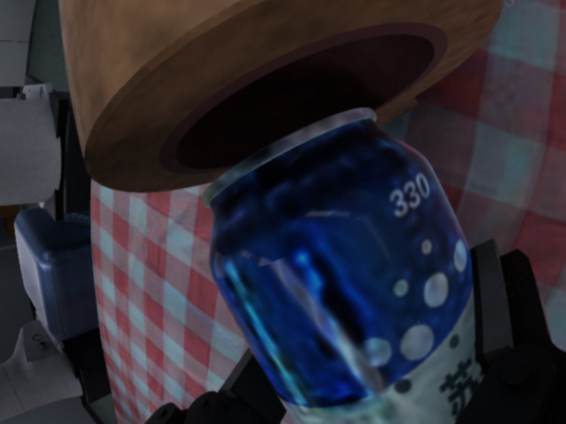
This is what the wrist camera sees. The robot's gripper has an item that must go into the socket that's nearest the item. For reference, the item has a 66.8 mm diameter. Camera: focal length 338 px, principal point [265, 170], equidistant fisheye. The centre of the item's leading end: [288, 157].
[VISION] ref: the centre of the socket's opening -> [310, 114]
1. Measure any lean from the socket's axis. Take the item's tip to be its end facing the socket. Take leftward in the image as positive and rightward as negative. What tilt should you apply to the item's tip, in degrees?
-5°
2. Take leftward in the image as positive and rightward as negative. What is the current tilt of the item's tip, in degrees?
5°
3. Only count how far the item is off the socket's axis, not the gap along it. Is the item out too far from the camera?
Yes
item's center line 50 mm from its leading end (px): [366, 312]
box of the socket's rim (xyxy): [176, 34, 434, 169]
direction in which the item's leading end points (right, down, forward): [-0.45, -0.88, 0.15]
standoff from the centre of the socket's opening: 5.9 mm
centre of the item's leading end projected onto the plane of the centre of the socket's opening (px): [280, 138]
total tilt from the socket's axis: 5°
